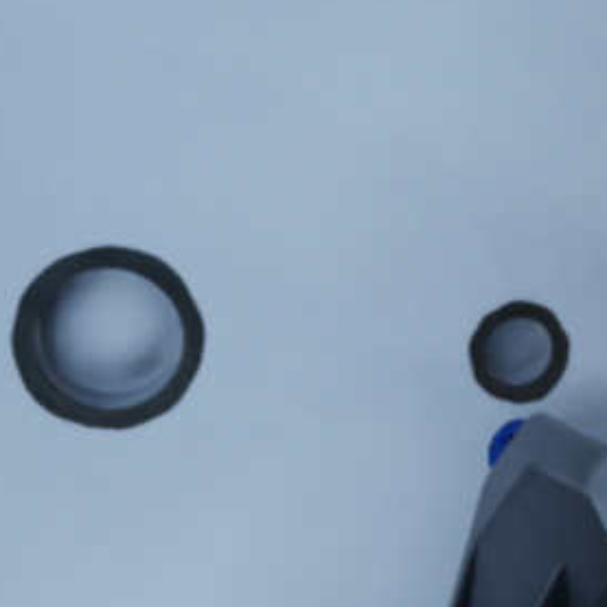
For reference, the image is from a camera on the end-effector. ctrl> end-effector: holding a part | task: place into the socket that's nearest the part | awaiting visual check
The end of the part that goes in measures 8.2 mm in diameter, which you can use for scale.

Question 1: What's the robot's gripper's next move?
Tilt the part's back end 2.5° left and 7.2° down in the image, pivoting on its leading end. Shift the part 2.6 mm right and 8.5 mm up in the image. Then guide it straight in.
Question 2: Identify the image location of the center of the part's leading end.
(520, 452)
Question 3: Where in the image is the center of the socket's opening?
(519, 353)
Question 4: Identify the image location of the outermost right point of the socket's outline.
(554, 351)
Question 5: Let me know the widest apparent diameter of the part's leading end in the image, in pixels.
72 px
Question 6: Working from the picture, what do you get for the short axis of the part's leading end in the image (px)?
68 px
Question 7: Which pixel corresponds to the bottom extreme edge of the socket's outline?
(519, 387)
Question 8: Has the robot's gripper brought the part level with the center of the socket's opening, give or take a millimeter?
No
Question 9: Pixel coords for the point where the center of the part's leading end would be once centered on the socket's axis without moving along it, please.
(544, 380)
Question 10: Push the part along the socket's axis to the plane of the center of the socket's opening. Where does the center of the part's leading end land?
(498, 420)
